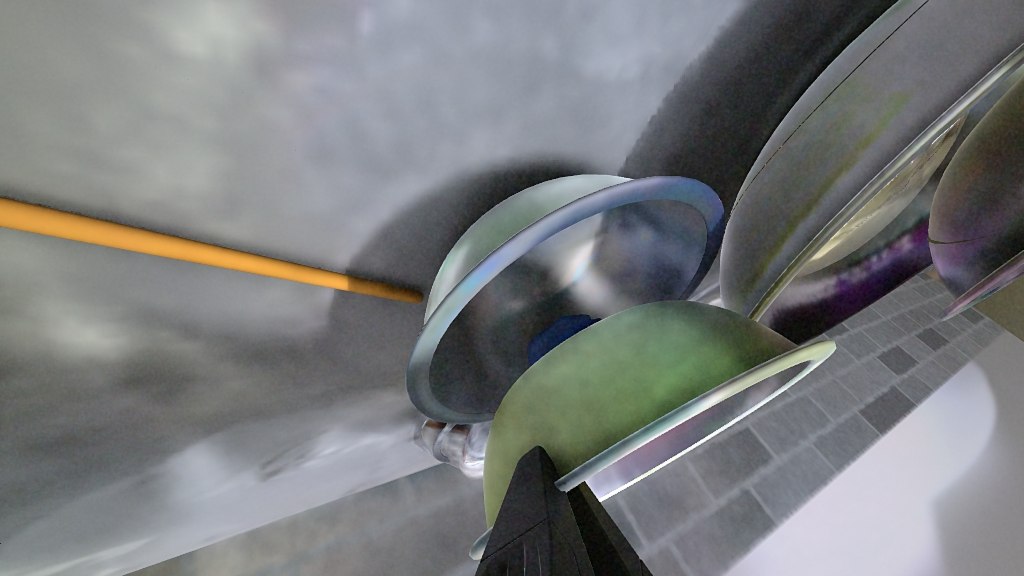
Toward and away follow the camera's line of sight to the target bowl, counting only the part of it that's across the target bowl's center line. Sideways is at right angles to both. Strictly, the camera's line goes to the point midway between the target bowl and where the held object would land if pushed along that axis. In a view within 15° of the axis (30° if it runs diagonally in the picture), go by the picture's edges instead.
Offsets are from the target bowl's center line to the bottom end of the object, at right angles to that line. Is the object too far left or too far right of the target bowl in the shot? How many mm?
Left, 4.6 mm
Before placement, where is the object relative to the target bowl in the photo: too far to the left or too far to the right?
It's too far to the left.
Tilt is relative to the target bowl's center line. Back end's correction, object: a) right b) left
a
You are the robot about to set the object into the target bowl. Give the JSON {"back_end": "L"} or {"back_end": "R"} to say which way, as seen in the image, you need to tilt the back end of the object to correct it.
{"back_end": "R"}
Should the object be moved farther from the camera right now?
No
